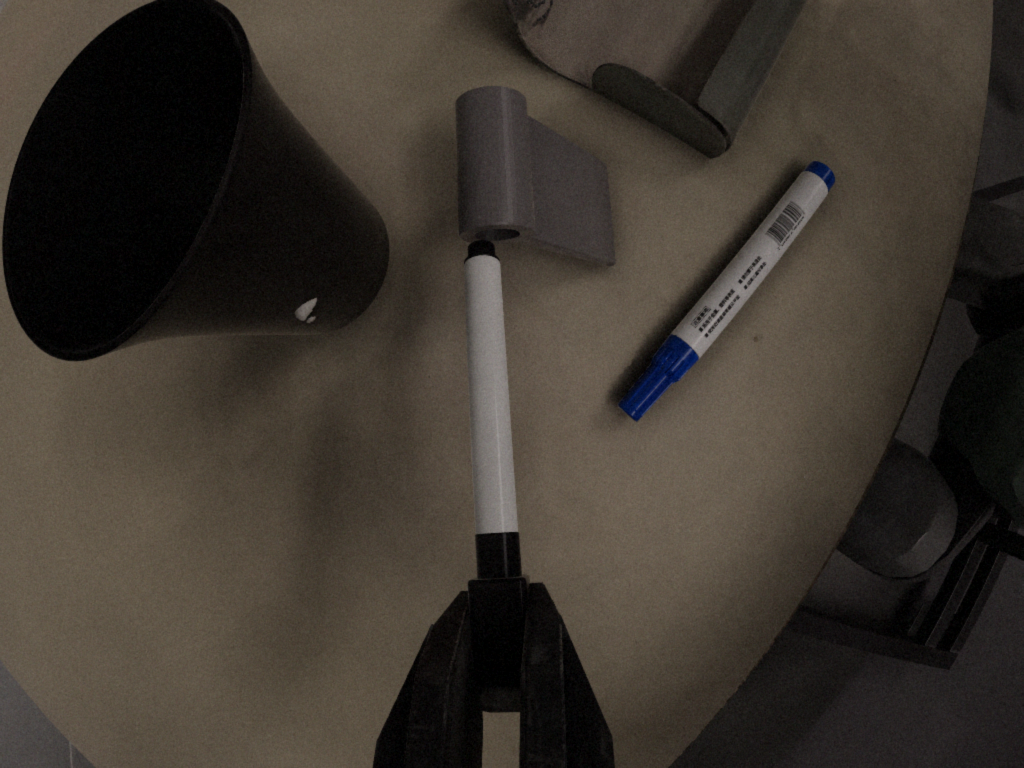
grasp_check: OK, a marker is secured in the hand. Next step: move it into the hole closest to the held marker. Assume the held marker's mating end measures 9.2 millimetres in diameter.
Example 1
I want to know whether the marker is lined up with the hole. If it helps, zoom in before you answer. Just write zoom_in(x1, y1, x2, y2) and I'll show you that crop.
zoom_in(400, 210, 560, 370)
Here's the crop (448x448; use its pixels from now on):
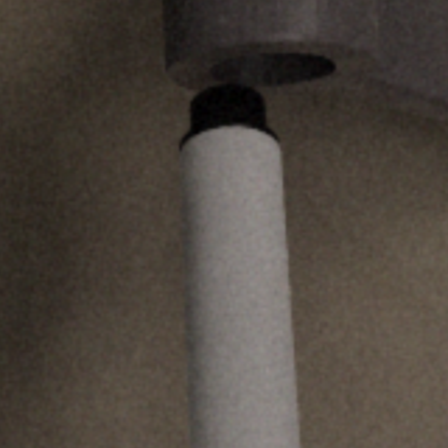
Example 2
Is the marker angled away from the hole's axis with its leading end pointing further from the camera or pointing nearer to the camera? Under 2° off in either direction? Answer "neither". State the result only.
Further
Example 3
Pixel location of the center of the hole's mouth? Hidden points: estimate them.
(272, 69)
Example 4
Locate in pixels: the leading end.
(227, 103)
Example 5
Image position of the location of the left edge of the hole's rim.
(208, 73)
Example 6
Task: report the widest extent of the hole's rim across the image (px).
128 px
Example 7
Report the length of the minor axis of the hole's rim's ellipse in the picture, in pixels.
33 px
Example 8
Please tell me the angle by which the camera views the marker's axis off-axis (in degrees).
57°
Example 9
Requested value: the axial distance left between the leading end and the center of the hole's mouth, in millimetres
3.4 mm
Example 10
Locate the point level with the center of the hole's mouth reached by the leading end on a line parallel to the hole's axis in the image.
(226, 69)
